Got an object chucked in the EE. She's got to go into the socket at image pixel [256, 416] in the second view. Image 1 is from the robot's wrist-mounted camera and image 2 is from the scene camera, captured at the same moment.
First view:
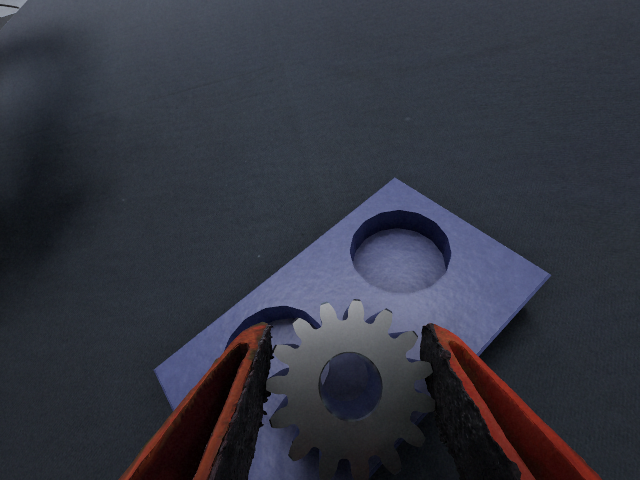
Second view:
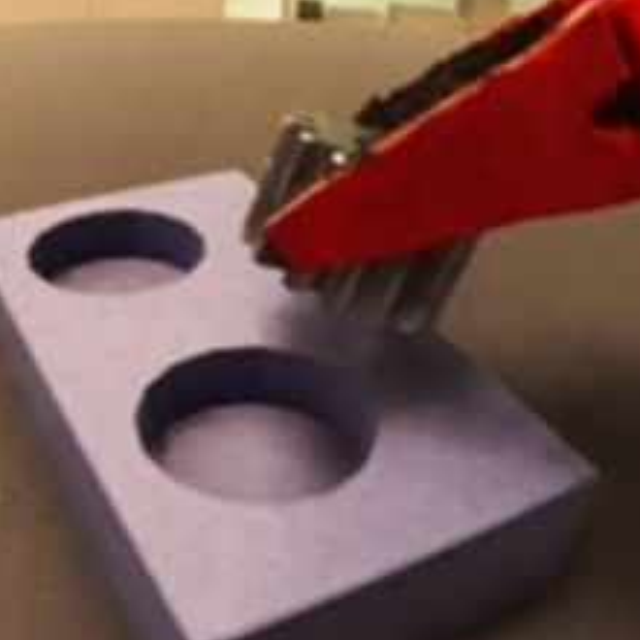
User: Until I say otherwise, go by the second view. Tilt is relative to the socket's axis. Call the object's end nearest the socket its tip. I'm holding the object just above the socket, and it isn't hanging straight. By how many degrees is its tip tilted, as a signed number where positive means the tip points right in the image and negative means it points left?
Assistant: -18°
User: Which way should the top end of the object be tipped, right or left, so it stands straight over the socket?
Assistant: It should be tipped left.
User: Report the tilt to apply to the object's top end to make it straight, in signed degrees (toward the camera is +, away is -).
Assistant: +7°
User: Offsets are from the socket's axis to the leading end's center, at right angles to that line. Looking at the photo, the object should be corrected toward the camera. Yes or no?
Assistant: Yes
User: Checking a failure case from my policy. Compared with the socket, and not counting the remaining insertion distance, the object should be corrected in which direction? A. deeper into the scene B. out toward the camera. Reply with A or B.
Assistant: B
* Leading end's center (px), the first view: [344, 375]
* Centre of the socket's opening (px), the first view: [274, 358]
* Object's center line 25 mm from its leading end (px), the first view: [350, 385]
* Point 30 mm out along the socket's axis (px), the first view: [247, 334]
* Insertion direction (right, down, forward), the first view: [0.16, 0.56, 0.82]
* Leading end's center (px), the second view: [340, 270]
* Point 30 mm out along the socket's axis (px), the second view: [265, 271]
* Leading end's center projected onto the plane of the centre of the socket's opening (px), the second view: [332, 338]
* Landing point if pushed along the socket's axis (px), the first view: [348, 384]
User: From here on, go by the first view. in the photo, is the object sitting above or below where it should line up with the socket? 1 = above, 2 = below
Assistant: 2
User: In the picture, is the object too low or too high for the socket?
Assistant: It's too low in the picture.
